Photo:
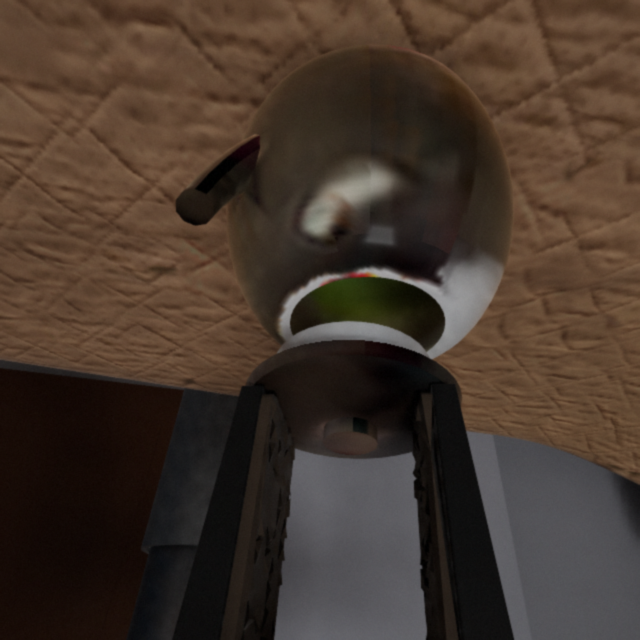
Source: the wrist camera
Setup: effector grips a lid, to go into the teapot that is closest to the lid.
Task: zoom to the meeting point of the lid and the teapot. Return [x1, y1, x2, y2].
[170, 150, 530, 510]
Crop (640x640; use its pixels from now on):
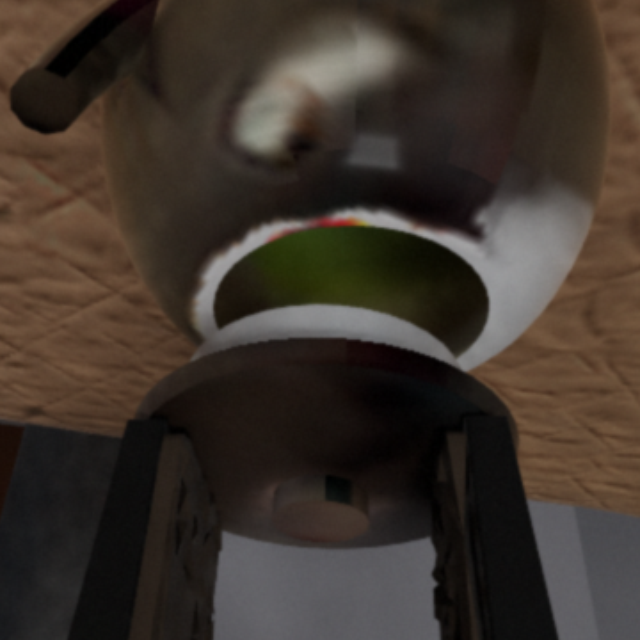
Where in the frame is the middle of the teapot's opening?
(348, 317)
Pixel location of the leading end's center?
(323, 393)
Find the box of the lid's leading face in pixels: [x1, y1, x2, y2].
[186, 305, 464, 461]
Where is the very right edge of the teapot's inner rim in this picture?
(488, 318)
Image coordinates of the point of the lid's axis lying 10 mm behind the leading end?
(321, 463)
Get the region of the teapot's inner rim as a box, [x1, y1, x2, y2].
[213, 224, 488, 387]
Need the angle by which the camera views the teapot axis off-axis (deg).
54.2
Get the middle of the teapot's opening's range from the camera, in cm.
11.2 cm
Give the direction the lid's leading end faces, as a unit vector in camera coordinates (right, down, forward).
[0.07, -0.76, 0.65]
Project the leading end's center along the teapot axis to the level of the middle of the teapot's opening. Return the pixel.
(324, 296)
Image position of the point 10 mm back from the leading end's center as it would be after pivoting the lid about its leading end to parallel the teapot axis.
(322, 465)
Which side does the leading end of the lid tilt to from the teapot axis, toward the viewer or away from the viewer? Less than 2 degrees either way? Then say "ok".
Away
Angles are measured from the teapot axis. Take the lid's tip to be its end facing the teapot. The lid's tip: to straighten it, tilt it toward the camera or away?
Toward, by 3.5°.
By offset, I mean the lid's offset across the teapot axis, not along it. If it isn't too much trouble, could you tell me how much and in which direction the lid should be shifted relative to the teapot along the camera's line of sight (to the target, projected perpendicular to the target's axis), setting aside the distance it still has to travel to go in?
5.1 mm away from the camera
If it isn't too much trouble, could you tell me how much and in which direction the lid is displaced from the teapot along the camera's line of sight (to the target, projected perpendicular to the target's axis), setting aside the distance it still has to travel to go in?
5.1 mm toward the camera
